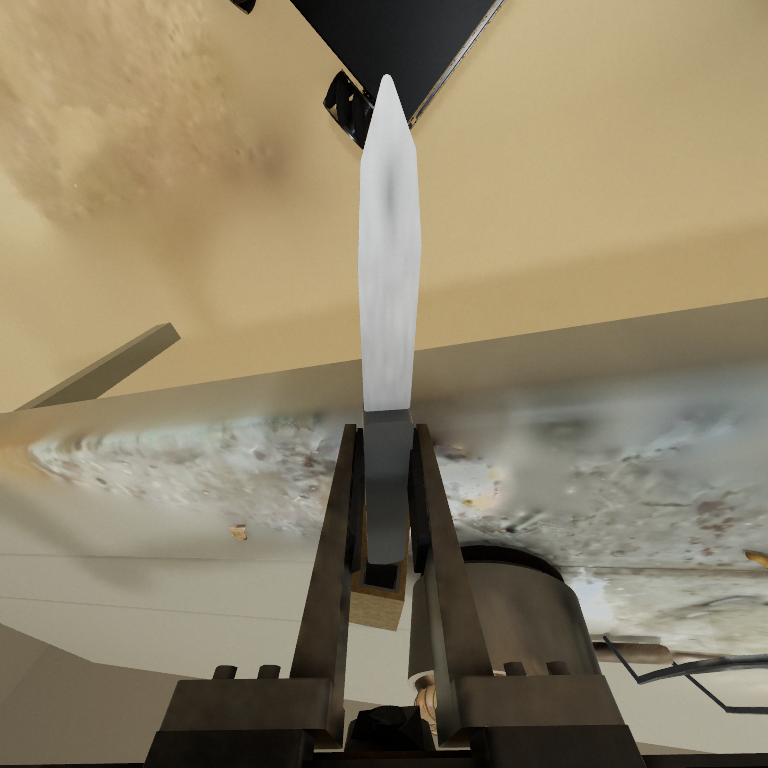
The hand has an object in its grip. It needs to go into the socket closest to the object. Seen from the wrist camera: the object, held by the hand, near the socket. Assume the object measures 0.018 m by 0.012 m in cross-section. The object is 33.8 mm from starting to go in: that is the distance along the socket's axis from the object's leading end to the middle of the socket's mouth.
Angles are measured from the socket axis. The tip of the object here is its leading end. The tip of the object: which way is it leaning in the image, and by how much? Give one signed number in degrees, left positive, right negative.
-4°
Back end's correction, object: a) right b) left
a
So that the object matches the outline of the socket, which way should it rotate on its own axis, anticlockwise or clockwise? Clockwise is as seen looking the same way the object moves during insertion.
clockwise
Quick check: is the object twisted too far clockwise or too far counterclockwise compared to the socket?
counterclockwise
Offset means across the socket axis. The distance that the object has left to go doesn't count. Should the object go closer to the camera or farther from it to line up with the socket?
Farther
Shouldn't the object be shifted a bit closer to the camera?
No
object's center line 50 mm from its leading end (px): (385, 495)
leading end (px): (385, 552)
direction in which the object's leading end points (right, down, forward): [0.00, 0.80, 0.60]
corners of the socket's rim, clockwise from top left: (366, 560), (397, 565), (395, 589), (362, 583)
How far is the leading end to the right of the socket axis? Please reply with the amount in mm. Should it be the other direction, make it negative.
1
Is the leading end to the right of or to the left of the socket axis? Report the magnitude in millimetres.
right, 1 mm
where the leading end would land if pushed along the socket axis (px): (381, 580)
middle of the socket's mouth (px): (380, 574)
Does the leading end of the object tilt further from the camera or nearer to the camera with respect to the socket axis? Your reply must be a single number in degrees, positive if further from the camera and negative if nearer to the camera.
1
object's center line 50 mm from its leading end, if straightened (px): (393, 495)
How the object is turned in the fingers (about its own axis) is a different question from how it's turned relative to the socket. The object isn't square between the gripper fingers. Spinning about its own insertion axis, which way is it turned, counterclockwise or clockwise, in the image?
counterclockwise
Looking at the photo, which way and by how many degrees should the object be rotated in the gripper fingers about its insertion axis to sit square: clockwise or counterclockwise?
clockwise, 5°
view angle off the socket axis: 22°
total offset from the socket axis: 3 mm
